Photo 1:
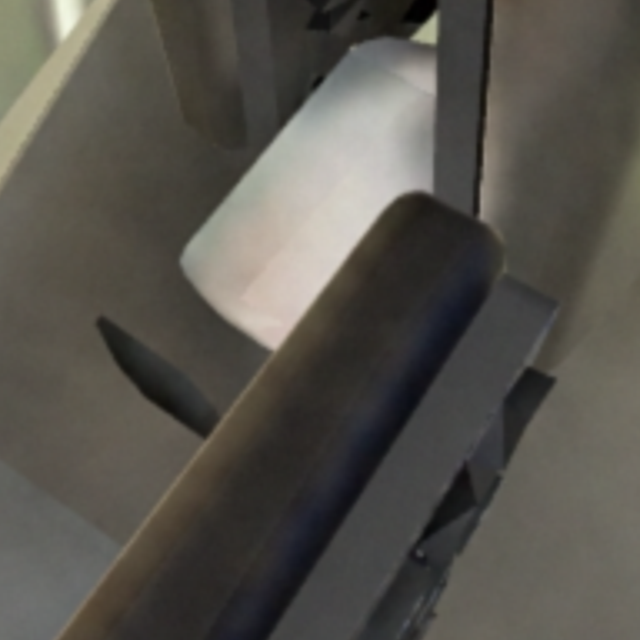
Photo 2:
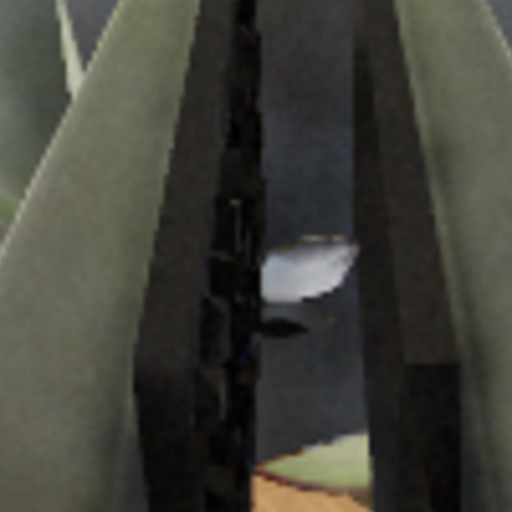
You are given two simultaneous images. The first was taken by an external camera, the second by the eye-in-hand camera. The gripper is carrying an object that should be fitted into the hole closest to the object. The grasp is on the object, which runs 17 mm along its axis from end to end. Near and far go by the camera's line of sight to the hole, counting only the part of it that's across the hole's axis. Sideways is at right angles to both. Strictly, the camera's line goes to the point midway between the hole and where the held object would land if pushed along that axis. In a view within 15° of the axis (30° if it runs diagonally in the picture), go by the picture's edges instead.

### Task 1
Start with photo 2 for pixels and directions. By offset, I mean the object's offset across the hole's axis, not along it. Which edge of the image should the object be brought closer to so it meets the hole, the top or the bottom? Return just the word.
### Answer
bottom
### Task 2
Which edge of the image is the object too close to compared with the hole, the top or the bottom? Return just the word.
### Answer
top
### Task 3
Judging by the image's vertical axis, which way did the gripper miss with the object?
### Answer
Up
